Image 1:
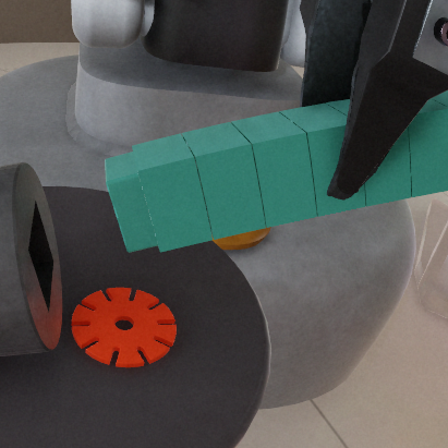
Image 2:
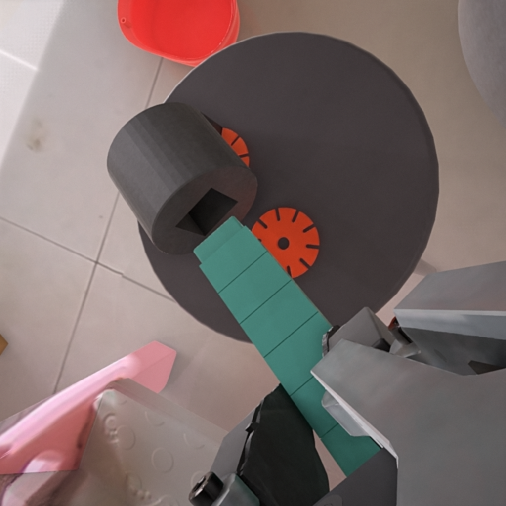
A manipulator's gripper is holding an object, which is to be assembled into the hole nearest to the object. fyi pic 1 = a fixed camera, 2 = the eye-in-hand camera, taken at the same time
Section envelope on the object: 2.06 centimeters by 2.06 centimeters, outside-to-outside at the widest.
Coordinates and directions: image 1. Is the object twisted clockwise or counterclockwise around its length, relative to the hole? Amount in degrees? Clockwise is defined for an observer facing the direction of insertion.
12° clockwise
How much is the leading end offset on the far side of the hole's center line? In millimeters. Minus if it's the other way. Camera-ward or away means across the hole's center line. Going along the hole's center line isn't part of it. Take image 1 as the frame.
-5.3
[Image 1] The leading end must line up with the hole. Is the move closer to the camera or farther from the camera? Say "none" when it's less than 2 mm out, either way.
Farther
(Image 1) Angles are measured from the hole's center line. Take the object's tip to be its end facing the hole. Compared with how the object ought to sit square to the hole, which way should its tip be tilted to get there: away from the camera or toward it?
Toward it
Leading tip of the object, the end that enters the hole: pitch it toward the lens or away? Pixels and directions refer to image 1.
Toward the lens
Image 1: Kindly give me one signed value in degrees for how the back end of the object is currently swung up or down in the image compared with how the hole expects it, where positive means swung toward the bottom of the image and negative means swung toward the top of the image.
-7°
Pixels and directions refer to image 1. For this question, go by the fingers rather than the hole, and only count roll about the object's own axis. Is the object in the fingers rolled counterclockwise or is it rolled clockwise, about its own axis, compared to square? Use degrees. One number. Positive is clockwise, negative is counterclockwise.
7
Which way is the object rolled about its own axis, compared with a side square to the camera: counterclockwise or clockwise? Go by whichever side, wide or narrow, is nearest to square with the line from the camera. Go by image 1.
Counterclockwise
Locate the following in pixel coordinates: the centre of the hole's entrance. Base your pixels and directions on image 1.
[42, 255]
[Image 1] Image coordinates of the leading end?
[115, 204]
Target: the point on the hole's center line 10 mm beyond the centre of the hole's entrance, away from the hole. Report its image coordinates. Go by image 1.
[80, 250]
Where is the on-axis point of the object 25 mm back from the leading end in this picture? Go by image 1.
[215, 179]
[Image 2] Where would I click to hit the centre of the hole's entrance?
[207, 213]
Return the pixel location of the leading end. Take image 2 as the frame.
[223, 242]
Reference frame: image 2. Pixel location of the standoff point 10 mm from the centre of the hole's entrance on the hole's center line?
[220, 230]
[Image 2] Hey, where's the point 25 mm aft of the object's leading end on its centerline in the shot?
[261, 291]
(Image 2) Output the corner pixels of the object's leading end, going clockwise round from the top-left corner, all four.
[192, 250], [232, 214], [252, 236], [216, 268]
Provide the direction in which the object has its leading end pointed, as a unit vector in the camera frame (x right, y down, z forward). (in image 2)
[-0.54, -0.66, 0.52]
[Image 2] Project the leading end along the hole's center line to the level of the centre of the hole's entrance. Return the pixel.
[194, 203]
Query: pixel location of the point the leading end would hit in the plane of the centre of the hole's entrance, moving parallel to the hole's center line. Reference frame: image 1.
[31, 216]
